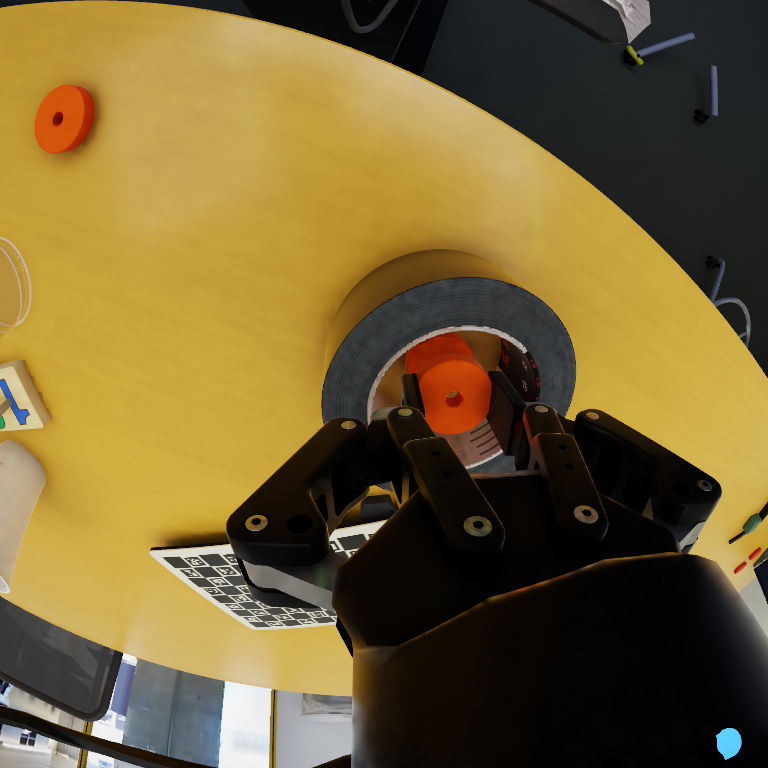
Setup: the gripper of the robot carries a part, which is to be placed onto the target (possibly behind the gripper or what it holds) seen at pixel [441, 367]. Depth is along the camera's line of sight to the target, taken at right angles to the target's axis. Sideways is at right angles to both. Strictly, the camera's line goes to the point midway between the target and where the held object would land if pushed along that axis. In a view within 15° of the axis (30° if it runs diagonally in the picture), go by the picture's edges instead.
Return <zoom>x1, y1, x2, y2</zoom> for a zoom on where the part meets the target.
<zoom>360, 290, 550, 480</zoom>
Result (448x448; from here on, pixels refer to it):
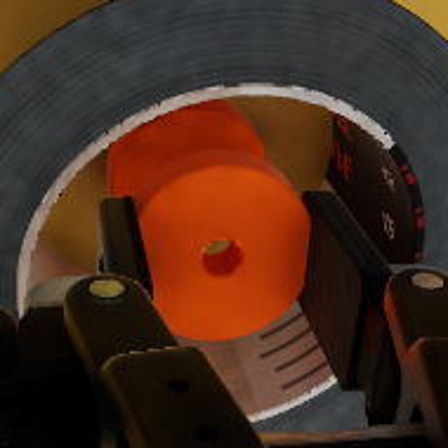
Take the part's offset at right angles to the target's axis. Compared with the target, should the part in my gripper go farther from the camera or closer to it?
It should go farther from the camera.
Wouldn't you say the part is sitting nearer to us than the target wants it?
Yes
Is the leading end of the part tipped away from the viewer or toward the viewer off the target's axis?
away
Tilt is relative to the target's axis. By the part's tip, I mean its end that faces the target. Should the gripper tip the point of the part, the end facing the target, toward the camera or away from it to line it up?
Toward the camera
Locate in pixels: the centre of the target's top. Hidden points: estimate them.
x=192, y=183
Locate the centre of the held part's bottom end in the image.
x=212, y=235
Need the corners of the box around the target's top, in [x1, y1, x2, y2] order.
[111, 110, 268, 251]
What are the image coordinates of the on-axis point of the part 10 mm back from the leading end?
x=222, y=258
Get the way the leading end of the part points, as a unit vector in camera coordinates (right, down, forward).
[-0.01, -0.41, 0.91]
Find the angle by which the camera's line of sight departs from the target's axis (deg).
33°
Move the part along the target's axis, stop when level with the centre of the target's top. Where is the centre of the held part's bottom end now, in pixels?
x=183, y=165
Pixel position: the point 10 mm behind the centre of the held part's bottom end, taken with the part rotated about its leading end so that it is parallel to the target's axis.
x=225, y=265
